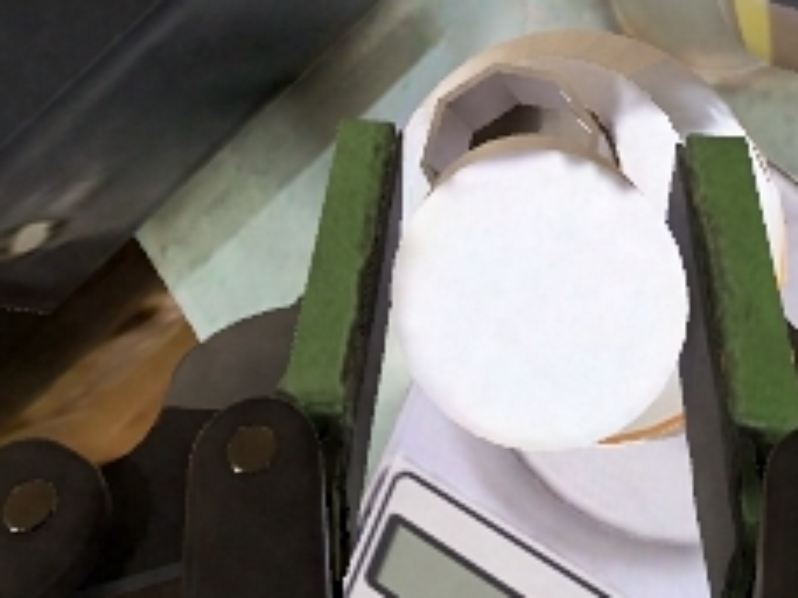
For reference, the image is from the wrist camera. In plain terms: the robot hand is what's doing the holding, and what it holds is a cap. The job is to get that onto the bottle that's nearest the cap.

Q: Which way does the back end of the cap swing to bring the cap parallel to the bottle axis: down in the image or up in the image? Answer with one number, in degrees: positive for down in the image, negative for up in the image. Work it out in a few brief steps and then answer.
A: Bottom at (534, 261)
20 mm back along its center line: (537, 302)
If it were straight, that would be at (499, 235)
The difference has a component of 66.0 px down in the image
At about 9.32 px/mm, that's 66.0 / 9.32 = 7.1 mm
Its back end leans asin(7.1 / 20) = 21° that way, so its bottom points up in the image
So: -21
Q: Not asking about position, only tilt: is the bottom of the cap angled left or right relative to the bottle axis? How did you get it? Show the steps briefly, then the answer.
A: Bottom at (534, 261)
20 mm back along its center line: (537, 302)
If it were straight, that would be at (499, 235)
The difference has a component of 32.4 px right
At about 8.81 px/mm, that's 32.4 / 8.81 = 3.7 mm
Its back end leans asin(3.7 / 20) = 11° that way, so its bottom points left
So: left
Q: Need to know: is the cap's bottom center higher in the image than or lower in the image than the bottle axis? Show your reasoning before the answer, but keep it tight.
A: Bottom at (534, 261), bottle at (508, 149)
Gap along the axis ≈ 8.3 mm
Pushed straight on, it lands at (546, 270)
Its miss has a component of 123.1 px down in the image
Scale that way ≈ 7.09 px/mm
Offset = 123.1 / 7.09 = 17.4 mm
So: lower
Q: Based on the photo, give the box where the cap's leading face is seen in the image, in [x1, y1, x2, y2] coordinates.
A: [408, 134, 662, 391]
